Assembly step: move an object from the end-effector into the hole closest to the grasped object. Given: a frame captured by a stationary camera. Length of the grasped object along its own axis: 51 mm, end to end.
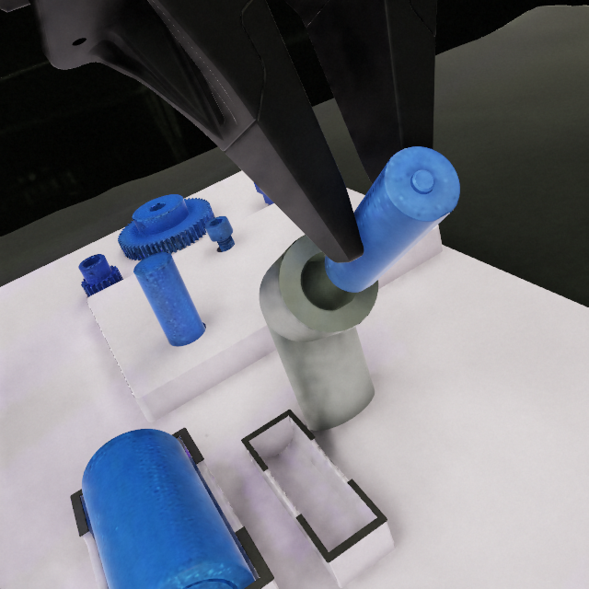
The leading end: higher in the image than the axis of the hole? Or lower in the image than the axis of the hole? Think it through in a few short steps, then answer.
Leading end at (351, 265), hole at (329, 280)
Gap along the axis ≈ 4.1 mm
Pushed straight in, it lands at (346, 268)
Its miss has a component of 12.5 px up in the image
Scale that way ≈ 3.73 px/mm
Offset = 12.5 / 3.73 = 3.4 mm
Answer: higher

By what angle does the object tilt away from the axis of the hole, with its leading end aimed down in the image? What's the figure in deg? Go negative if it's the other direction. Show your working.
Leading end at (351, 265)
50 mm back along its center line: (424, 182)
If it were straight, that would be at (442, 208)
The difference has a component of 25.4 px up in the image
At about 5.42 px/mm, that's 25.4 / 5.42 = 4.7 mm
Its back end leans asin(4.7 / 50) = 5° that way, so its leading end points down in the image
Answer: 5
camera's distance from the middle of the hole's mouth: 15.5 cm
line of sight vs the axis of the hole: 20°
